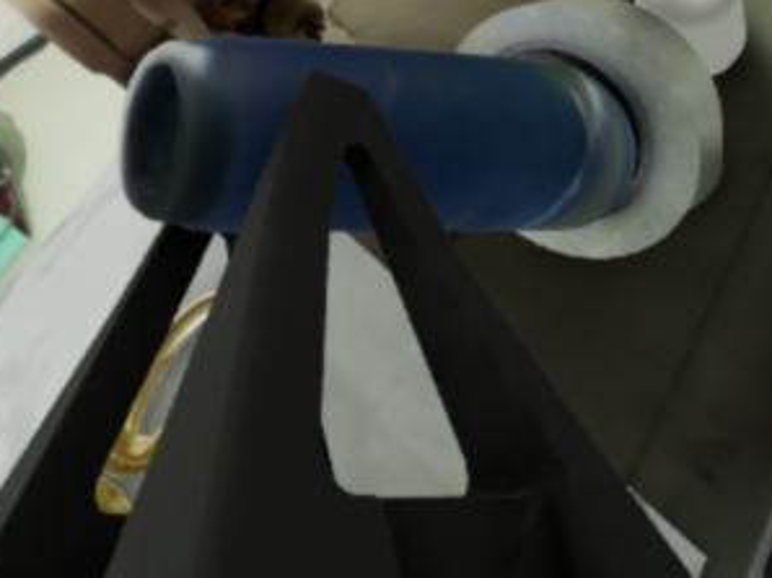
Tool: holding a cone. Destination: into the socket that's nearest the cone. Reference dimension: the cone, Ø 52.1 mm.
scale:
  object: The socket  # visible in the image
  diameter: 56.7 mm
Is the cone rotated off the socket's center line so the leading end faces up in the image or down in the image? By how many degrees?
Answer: Down, 14 degrees

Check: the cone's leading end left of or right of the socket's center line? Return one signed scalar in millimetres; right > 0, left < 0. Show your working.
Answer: Leading end at (563, 142), socket at (551, 128)
Gap along the axis ≈ 7.3 mm
Pushed straight in, it lands at (570, 136)
Its miss has a component of 19.9 px right
Scale that way ≈ 3.01 px/mm
Offset = 19.9 / 3.01 = 6.6 mm
Final answer: 6.6

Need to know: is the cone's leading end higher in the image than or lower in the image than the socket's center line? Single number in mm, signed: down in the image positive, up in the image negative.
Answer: 1.1

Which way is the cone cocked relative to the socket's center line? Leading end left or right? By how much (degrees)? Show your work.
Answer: Leading end at (563, 142)
50 mm back along its center line: (473, 138)
If it were straight, that would be at (498, 192)
The difference has a component of 30.2 px left
At about 3.51 px/mm, that's 30.2 / 3.51 = 8.6 mm
Its back end leans asin(8.6 / 50) = 10° that way, so its leading end points right
Final answer: Right, 10 degrees

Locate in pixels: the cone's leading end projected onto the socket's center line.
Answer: (543, 134)
